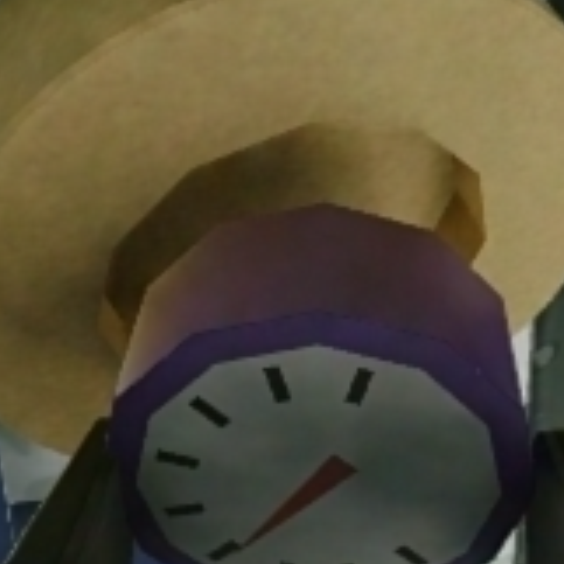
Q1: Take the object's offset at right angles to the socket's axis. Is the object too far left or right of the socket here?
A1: left

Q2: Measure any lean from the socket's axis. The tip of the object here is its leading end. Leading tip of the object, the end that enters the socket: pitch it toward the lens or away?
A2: Toward the lens

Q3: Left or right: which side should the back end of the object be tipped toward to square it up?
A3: Right

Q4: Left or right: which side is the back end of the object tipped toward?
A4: Left

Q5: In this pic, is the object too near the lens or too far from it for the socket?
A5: Too far

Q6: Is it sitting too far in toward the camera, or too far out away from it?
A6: Too far out away from it

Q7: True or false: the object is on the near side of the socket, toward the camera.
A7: False
